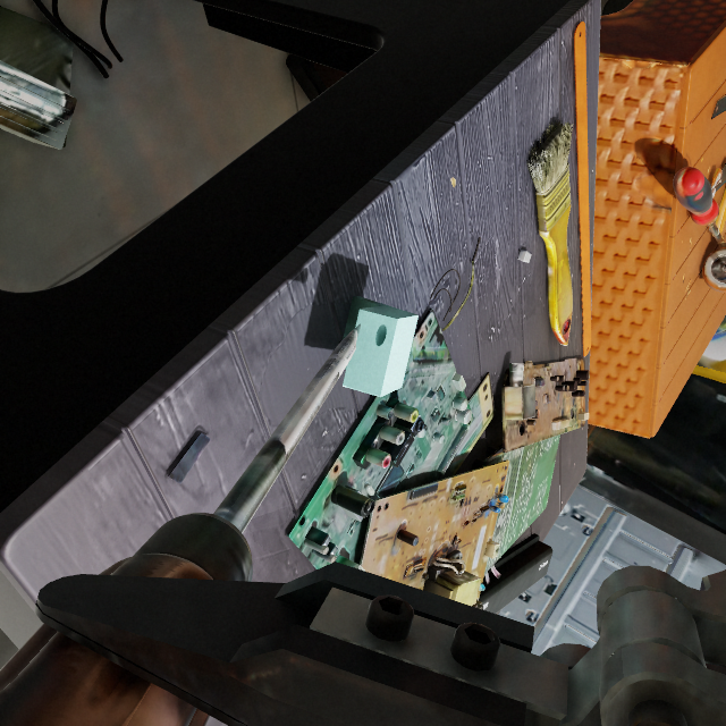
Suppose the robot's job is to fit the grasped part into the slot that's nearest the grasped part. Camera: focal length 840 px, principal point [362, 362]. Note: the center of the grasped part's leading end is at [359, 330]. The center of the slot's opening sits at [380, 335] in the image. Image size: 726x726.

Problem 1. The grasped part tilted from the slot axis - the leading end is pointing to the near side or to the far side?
far side
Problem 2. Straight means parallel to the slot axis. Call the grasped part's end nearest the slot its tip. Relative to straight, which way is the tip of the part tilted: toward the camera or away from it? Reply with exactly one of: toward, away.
away
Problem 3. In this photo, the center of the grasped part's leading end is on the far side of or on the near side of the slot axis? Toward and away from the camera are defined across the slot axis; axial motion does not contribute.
far side
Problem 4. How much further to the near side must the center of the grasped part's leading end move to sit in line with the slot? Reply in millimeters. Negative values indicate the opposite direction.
6
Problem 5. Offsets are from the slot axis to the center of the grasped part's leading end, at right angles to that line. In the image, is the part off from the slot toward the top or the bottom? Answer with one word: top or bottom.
top
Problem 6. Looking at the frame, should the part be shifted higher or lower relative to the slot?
Lower
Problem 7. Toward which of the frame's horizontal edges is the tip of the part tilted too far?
Toward the top edge
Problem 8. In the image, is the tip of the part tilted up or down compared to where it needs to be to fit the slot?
up
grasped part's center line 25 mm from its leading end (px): [350, 342]
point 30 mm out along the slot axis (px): [359, 340]
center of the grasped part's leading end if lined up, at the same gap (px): [373, 337]
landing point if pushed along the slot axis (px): [366, 328]
